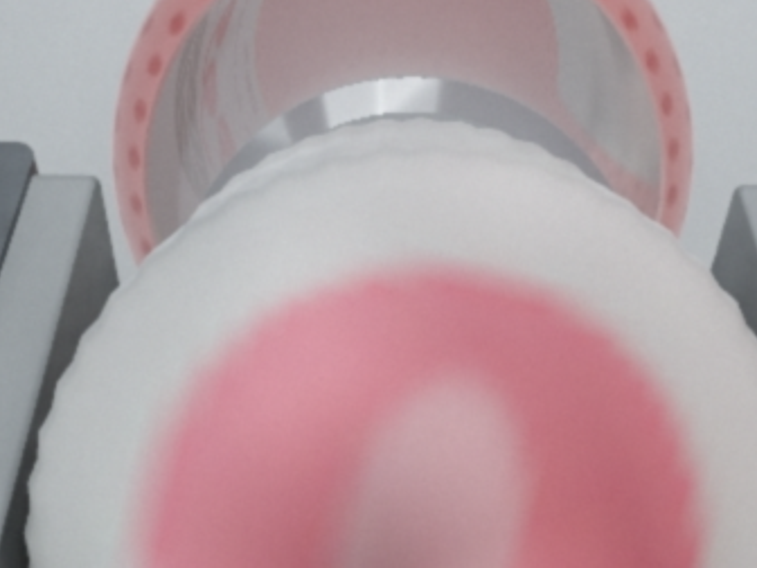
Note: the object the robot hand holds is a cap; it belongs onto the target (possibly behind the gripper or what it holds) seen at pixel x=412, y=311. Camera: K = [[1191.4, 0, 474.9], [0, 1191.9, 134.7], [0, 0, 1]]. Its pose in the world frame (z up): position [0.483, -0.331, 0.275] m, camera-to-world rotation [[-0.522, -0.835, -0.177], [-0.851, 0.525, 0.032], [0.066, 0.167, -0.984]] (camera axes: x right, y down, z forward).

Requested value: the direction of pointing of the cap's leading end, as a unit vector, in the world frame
[-0.08, 0.07, -0.99]
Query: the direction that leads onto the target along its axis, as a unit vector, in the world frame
[0.00, 0.00, -1.00]
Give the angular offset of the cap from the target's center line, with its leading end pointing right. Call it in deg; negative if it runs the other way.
-1
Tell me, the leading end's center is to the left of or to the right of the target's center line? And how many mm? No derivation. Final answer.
0.2 mm left
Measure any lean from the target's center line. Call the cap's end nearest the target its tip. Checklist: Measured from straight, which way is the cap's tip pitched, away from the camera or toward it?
The tip is pitched 6° away from the camera.
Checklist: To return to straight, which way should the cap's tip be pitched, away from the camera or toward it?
The tip should be pitched 6° toward the camera.
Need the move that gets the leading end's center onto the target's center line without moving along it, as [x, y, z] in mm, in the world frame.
[0.1, -0.3, 0.0]
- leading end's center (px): [413, 408]
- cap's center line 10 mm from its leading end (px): [420, 475]
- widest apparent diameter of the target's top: 473 px
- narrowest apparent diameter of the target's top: 451 px
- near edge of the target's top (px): [402, 76]
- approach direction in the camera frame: [-0.07, -0.17, 0.98]
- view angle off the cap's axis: 16°
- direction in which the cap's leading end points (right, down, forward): [-0.08, -0.06, 0.99]
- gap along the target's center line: 15.5 mm
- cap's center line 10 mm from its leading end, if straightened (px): [416, 498]
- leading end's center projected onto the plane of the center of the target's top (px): [409, 314]
